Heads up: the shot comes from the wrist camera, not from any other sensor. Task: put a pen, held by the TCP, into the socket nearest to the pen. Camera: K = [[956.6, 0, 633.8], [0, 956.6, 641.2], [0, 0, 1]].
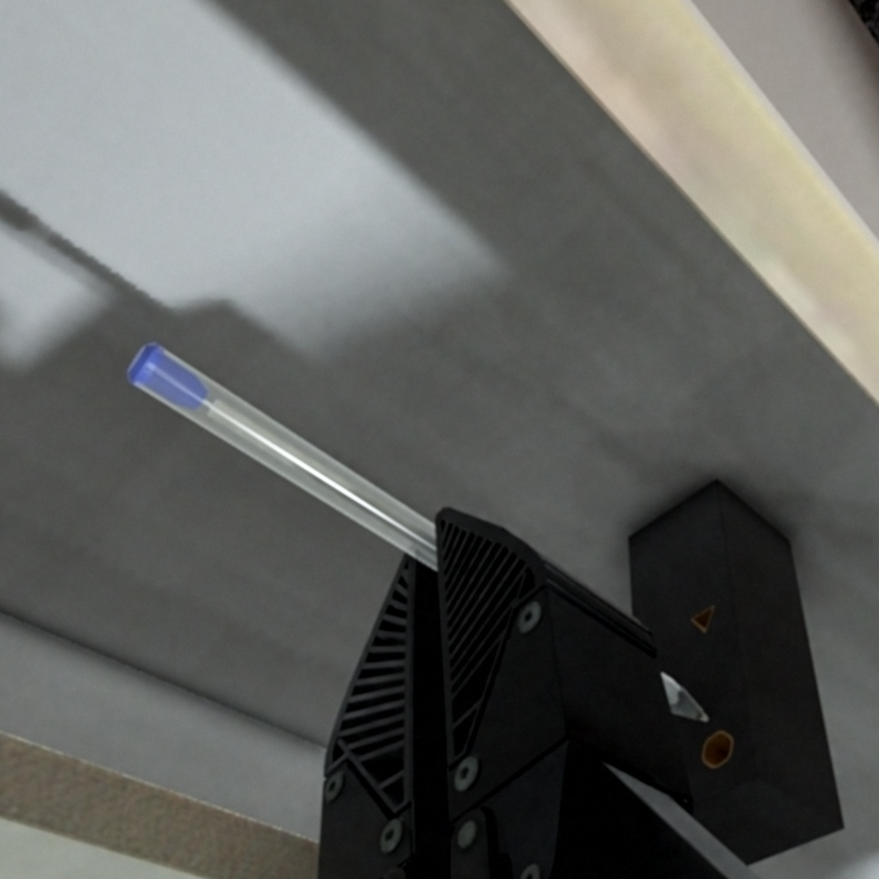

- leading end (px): [706, 719]
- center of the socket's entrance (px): [717, 749]
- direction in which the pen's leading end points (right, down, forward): [0.68, 0.45, 0.59]
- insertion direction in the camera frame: [0.67, 0.43, 0.61]
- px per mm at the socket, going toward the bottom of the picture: 3.8
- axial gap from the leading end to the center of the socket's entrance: 0.0142 m
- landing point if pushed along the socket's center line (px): [741, 740]
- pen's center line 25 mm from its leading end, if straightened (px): [639, 678]
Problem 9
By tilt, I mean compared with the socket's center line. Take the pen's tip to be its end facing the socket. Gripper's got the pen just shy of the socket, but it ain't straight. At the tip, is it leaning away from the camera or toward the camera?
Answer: Toward
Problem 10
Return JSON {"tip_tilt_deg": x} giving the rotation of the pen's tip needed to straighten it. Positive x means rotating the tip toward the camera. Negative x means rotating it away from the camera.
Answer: {"tip_tilt_deg": -2}
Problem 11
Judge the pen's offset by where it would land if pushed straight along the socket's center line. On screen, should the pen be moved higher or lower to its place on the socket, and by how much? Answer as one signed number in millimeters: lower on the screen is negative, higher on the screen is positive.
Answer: -5.1 mm
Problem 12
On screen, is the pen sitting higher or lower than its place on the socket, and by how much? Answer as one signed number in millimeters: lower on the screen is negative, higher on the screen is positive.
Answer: +5.1 mm
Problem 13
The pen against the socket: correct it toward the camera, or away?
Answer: away
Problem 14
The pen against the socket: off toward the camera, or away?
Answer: toward the camera
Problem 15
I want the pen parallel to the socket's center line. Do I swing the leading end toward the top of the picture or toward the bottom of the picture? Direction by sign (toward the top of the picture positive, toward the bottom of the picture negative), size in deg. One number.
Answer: 1
